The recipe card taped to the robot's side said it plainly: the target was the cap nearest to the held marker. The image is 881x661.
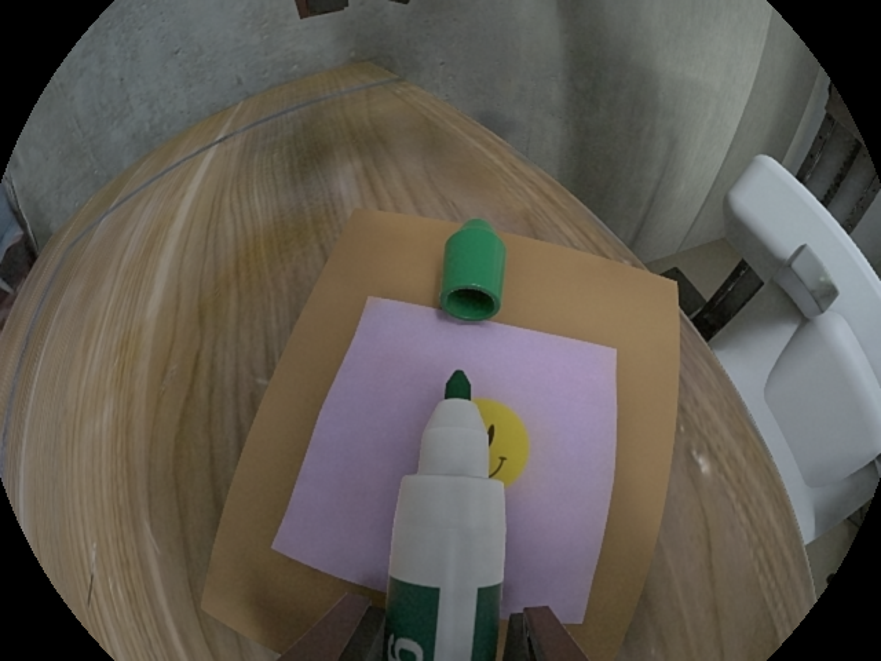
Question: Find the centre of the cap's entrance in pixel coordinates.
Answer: (469, 304)
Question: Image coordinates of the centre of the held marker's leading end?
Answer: (459, 371)
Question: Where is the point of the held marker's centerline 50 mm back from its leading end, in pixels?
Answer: (440, 643)
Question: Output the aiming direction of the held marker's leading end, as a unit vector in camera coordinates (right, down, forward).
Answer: [0.07, -0.83, 0.56]
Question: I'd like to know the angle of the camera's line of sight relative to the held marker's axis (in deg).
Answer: 63°
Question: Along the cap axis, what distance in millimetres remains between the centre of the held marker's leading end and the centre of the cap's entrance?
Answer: 22.5 mm
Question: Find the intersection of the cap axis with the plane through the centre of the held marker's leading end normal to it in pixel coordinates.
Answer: (460, 388)
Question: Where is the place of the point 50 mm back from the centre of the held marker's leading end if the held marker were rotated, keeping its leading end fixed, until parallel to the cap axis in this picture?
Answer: (419, 636)
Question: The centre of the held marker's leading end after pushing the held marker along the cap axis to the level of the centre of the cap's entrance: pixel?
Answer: (469, 281)
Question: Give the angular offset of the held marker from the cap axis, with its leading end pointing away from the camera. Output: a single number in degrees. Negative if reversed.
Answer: 3
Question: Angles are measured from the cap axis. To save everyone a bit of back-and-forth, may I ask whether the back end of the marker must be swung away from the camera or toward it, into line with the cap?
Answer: Away
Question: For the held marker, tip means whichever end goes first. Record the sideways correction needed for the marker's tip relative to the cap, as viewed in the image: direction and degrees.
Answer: Right, 4°
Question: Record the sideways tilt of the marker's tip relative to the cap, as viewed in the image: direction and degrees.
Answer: Left, 4°
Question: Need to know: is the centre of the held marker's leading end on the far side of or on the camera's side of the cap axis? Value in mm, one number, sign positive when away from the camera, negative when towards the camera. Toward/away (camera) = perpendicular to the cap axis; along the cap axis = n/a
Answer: -9.1
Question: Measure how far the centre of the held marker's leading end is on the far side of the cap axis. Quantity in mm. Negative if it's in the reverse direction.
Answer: -9.1
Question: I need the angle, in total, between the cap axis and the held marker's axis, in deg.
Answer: 5°
